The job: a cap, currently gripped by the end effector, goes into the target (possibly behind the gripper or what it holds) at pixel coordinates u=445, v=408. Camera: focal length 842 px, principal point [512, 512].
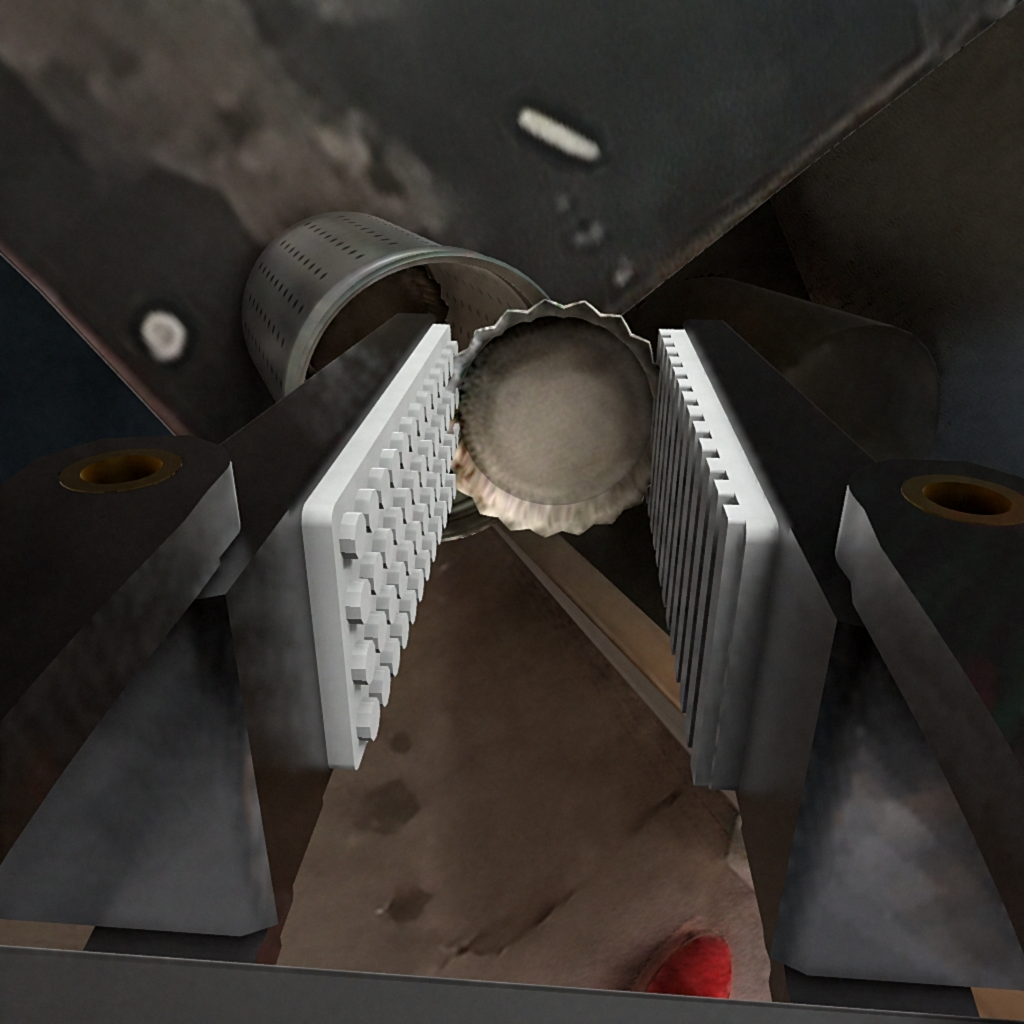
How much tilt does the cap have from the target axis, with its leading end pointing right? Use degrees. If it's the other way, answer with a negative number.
28
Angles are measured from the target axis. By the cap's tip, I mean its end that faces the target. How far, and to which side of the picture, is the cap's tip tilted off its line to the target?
28° to the right
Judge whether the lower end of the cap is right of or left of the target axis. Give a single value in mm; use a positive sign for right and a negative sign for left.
12.6
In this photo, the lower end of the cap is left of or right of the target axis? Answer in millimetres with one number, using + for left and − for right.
-12.6
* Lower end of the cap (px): [555, 411]
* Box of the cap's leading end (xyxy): [455, 309, 656, 504]
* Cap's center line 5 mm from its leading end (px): [553, 423]
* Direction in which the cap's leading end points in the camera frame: [0.07, -0.40, 0.91]
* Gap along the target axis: 5.4 mm
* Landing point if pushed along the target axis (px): [536, 398]
